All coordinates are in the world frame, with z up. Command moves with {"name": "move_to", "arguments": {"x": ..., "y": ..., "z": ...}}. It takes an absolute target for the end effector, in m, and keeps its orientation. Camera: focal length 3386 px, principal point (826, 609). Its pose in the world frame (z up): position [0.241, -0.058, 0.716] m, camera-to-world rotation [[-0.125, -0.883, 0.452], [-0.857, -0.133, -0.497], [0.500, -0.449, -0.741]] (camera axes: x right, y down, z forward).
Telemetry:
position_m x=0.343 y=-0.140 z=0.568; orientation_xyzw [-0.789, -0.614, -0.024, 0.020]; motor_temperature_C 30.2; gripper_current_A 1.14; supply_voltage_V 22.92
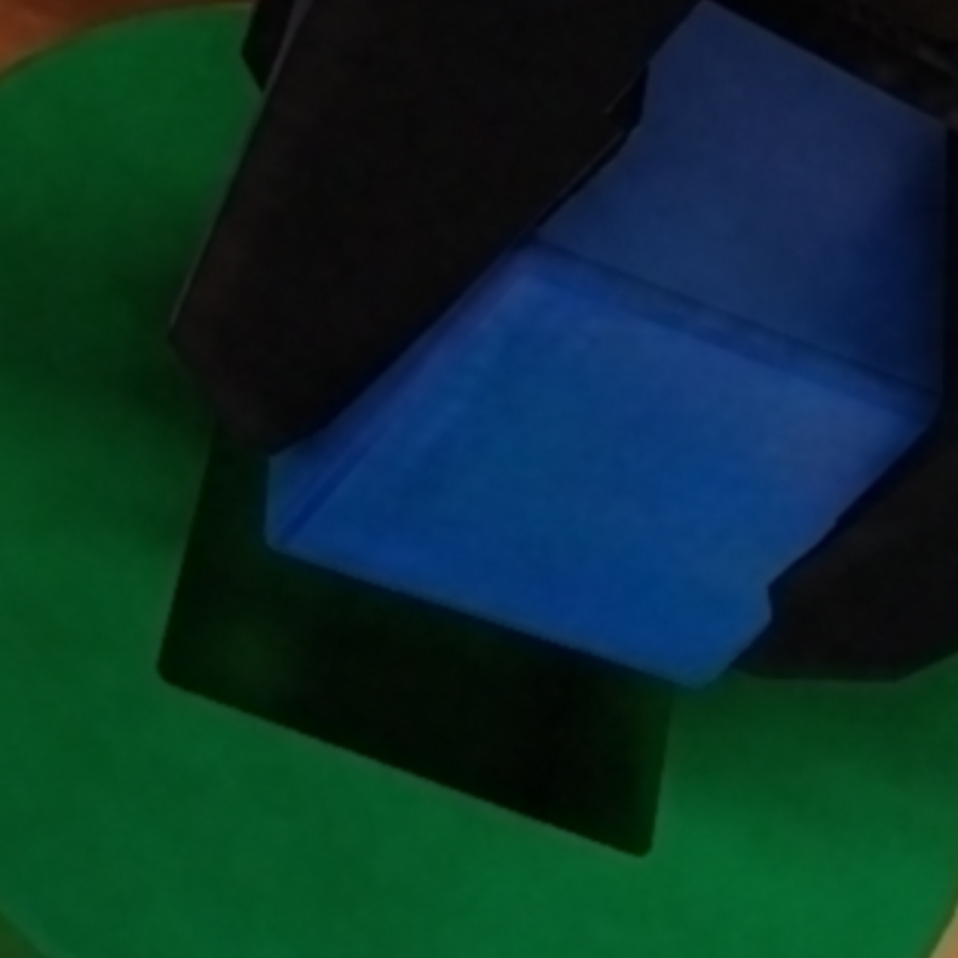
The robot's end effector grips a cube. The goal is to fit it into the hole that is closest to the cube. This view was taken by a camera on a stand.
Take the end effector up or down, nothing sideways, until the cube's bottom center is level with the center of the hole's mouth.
{"name": "move_to", "arguments": {"x": 0.343, "y": -0.140, "z": 0.562}}
